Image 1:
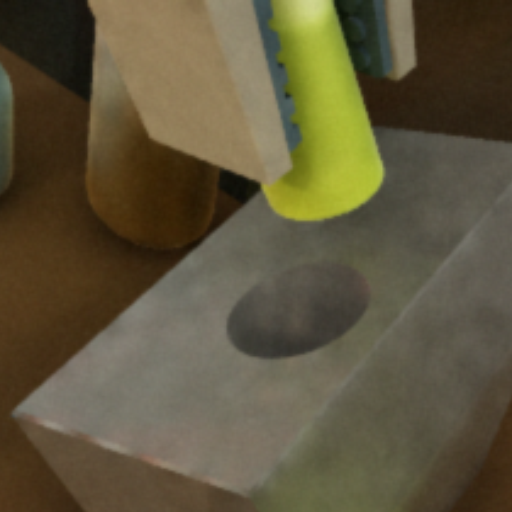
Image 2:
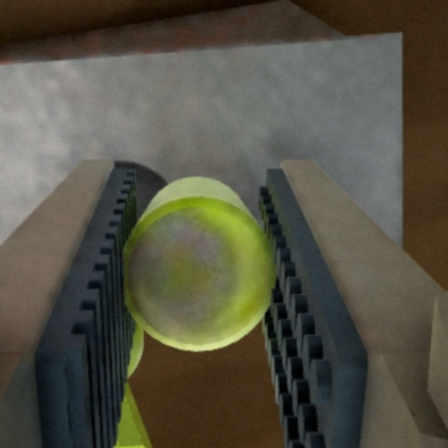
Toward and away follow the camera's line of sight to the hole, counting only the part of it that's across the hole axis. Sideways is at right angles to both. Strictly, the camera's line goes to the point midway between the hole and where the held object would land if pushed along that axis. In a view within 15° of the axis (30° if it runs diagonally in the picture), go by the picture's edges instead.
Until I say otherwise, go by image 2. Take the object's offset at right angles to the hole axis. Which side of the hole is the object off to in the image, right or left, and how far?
Right, 12.8 mm

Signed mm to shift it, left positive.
12.8 mm

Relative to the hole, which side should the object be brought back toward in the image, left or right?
Left
